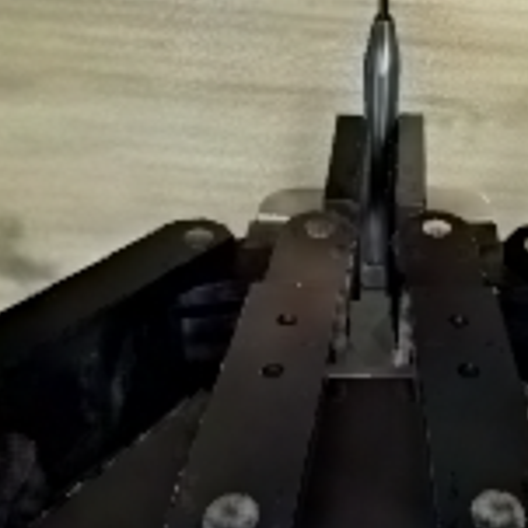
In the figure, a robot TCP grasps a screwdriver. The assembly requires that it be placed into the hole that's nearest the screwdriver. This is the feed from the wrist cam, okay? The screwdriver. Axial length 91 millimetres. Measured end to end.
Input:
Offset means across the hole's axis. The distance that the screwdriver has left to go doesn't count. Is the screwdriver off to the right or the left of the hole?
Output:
It's off to the left.
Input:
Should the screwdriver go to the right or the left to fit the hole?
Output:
It should go to the right.
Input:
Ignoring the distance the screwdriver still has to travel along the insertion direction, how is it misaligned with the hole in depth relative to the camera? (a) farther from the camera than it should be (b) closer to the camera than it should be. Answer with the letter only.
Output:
a
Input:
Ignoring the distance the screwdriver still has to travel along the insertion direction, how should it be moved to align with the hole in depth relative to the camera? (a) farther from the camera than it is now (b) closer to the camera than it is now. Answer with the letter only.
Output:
b
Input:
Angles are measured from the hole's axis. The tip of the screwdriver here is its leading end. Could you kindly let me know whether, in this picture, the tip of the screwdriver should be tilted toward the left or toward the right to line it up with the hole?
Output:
The tip should be tilted toward the right.
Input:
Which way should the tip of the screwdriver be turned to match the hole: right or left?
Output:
Right
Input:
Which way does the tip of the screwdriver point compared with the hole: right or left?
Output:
Left
